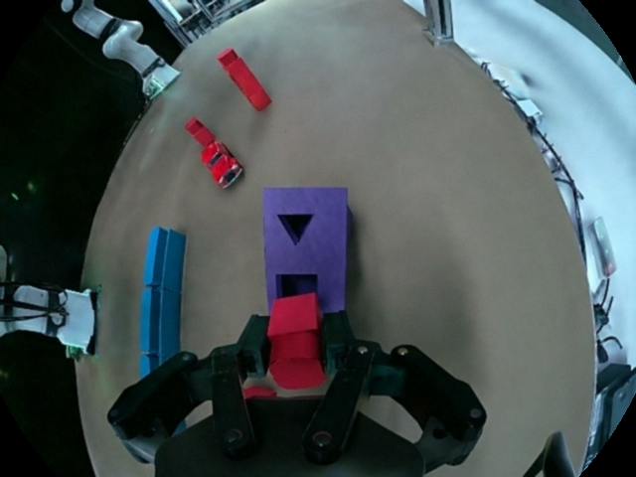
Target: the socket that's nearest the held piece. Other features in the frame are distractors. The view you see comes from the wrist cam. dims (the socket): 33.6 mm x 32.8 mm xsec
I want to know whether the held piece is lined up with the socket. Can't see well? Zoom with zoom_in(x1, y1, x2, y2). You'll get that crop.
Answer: zoom_in(230, 270, 380, 420)
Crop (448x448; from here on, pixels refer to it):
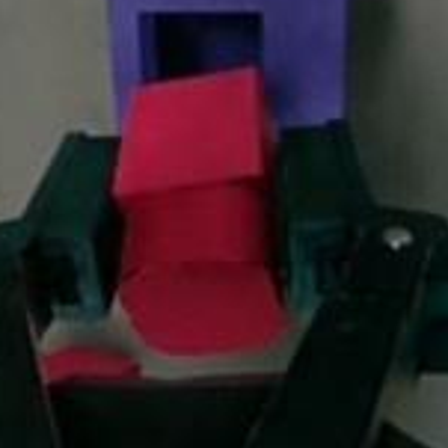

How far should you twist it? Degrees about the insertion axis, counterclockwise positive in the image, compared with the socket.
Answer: -12

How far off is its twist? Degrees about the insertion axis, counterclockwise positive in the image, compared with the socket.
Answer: +12

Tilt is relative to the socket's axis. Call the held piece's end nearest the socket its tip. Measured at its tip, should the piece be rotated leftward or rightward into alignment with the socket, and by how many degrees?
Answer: Rightward, 2°

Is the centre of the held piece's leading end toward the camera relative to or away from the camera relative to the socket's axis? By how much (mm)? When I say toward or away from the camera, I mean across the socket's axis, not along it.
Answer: 9 mm away

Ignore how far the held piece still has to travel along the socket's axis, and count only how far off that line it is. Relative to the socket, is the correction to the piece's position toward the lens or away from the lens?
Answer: Toward the lens

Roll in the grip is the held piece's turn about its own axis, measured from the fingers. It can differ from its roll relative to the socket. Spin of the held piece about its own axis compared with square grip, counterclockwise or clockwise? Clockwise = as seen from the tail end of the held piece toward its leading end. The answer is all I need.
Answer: Counterclockwise

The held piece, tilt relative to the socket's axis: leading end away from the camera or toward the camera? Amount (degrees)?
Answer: 11° toward

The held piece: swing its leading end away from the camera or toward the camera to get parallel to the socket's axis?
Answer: Away

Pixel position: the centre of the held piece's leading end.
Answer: [209, 127]

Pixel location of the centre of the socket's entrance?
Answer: [201, 72]

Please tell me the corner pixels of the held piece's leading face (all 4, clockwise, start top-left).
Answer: [131, 87], [257, 65], [282, 164], [166, 182]

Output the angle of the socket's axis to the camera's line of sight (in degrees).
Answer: 22

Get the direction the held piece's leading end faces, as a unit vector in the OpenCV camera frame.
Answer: [-0.04, -0.35, 0.94]

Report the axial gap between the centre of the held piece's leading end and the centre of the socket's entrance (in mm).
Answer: 15

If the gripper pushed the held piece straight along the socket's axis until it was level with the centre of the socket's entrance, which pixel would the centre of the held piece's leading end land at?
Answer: [211, 103]
